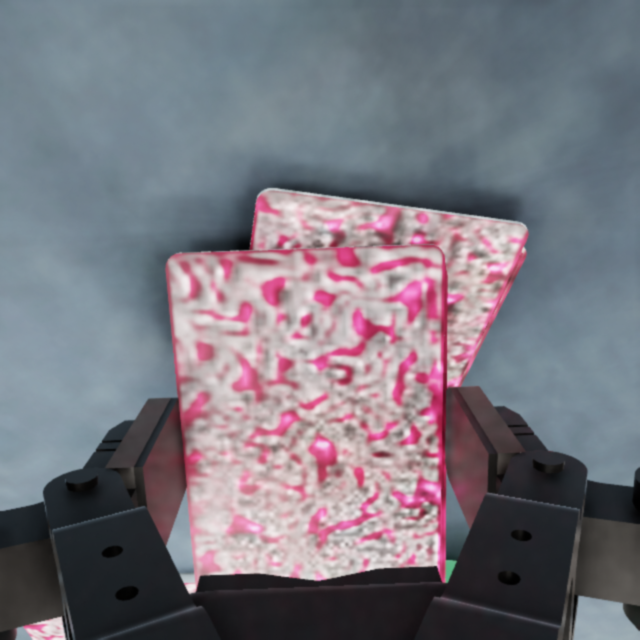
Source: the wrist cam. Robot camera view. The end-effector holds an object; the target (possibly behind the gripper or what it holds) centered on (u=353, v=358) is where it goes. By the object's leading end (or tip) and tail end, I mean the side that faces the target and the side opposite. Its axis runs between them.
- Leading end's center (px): (319, 449)
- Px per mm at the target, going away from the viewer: 2.8
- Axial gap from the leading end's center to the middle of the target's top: 21.9 mm
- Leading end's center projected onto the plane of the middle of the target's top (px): (316, 380)
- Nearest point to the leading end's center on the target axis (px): (360, 427)

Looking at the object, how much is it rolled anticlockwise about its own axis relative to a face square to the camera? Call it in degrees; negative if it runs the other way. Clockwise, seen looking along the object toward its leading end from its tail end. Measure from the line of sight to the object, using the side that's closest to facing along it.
1

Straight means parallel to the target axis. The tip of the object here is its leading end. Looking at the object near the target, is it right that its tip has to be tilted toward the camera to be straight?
Yes

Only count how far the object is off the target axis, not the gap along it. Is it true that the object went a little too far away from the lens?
Yes

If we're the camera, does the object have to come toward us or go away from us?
toward us

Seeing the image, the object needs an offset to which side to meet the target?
The right

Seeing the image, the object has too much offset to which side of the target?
The left

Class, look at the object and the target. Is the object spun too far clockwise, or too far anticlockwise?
anticlockwise

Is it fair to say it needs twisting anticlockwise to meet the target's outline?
No

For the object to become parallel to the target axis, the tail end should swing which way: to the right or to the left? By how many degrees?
1 degree left
